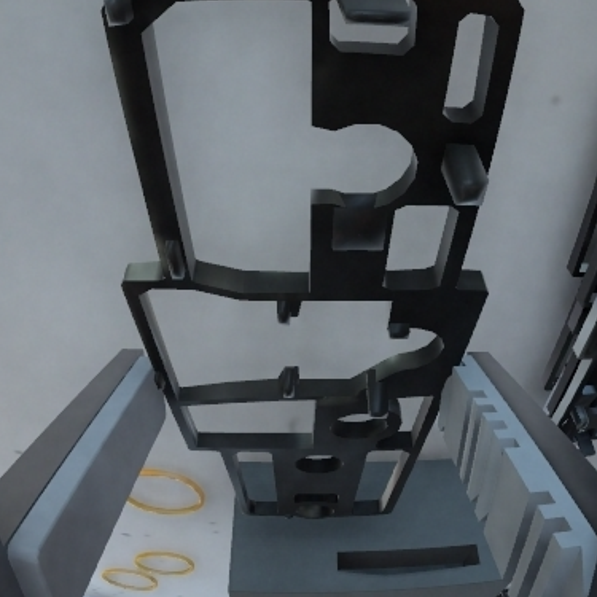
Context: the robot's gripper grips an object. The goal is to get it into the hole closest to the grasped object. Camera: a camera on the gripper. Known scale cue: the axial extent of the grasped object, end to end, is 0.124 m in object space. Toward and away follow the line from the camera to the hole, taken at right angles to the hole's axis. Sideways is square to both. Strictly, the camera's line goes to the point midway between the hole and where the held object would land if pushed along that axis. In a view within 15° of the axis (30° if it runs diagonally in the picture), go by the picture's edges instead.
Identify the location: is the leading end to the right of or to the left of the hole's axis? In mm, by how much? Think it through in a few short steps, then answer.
Leading end at (317, 512), hole at (410, 561)
Gap along the axis ≈ 17.5 mm
Pushed straight in, it lands at (314, 538)
Its miss has a component of 98.6 px to the left
Scale that way ≈ 3.43 px/mm
Offset = 98.6 / 3.43 = 28.7 mm
=> left, 28.7 mm
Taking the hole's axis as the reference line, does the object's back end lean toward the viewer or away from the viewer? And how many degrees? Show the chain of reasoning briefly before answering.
If it were straight, the object would be seen about 27° from end-on
It's seen about 17° from end-on
Its back end leans 27 - 17 = 10° toward the viewer, so its leading end points away from the viewer
=> toward, 10°
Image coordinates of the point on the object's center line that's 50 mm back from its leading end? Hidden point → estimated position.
(323, 428)
